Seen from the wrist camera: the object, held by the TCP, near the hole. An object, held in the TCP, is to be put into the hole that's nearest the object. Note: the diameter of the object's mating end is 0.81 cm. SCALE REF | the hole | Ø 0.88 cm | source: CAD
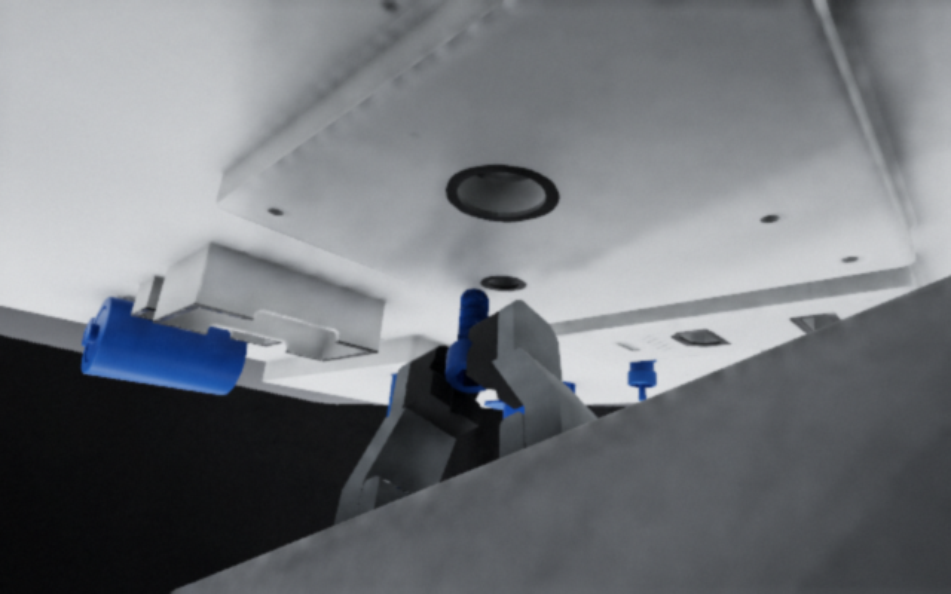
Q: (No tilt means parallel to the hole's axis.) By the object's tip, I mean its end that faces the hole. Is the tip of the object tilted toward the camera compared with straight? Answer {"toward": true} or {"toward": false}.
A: {"toward": false}
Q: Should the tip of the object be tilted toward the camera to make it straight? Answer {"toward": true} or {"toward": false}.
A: {"toward": true}
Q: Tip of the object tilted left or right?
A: Left
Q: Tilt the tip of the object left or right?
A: Right
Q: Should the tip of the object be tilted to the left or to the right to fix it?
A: The tip should be tilted to the right.
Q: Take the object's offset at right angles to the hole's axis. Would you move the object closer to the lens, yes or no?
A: Yes
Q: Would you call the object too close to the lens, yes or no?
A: No
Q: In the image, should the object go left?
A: No
